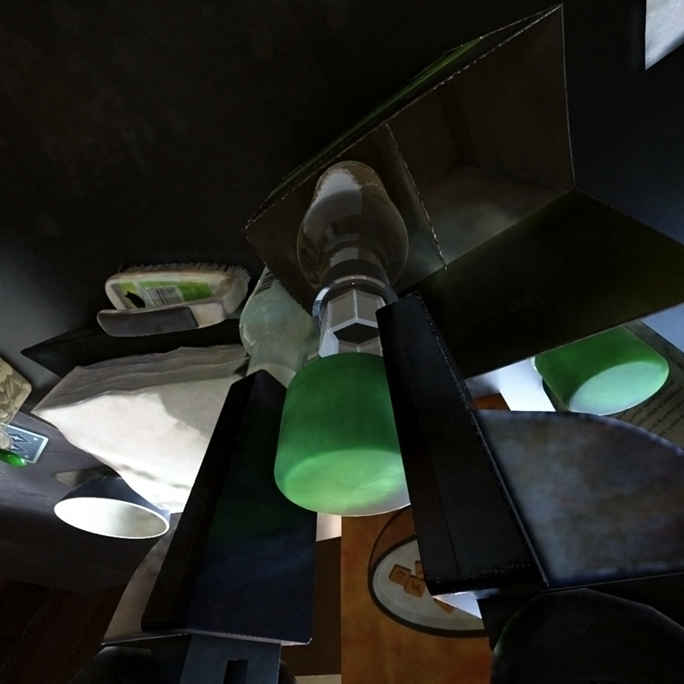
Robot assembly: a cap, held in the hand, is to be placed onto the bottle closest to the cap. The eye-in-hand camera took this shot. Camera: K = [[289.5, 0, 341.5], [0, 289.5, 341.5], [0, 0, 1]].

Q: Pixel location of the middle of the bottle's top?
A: (358, 350)
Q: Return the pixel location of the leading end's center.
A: (351, 399)
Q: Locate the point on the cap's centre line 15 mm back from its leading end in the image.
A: (355, 474)
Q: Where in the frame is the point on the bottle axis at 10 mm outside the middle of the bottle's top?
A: (360, 379)
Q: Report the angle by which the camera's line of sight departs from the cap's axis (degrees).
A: 50.7°
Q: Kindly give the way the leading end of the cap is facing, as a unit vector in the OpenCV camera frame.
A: [-0.01, -0.63, 0.77]
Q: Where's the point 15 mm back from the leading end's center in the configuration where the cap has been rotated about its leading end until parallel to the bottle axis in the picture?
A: (354, 474)
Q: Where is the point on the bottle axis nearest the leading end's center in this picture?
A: (362, 411)
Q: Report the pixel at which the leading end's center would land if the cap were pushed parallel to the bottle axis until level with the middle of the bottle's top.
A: (349, 339)
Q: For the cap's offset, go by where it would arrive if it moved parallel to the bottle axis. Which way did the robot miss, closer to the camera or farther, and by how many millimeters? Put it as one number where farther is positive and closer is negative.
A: -3.7 mm
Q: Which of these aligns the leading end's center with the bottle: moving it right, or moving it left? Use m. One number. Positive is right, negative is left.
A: 0.0021
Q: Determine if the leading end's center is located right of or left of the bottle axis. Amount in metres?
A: left, 0.0021 m
